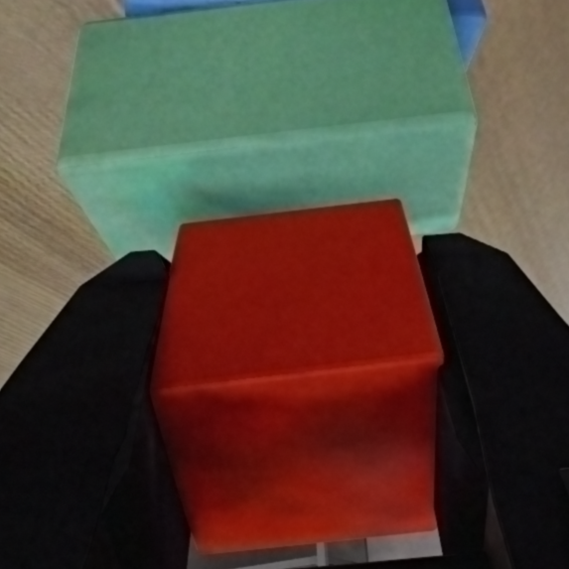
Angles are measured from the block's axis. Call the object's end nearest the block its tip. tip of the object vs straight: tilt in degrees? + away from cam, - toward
+24°
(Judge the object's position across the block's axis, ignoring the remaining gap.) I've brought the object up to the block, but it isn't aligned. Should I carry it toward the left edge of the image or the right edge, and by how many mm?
The left edge, 2.7 mm
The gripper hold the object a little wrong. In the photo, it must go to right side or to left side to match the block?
Left side
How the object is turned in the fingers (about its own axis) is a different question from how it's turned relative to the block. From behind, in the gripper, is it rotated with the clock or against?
against
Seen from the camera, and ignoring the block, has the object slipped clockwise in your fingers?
No
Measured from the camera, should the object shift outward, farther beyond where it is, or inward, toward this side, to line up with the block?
Inward
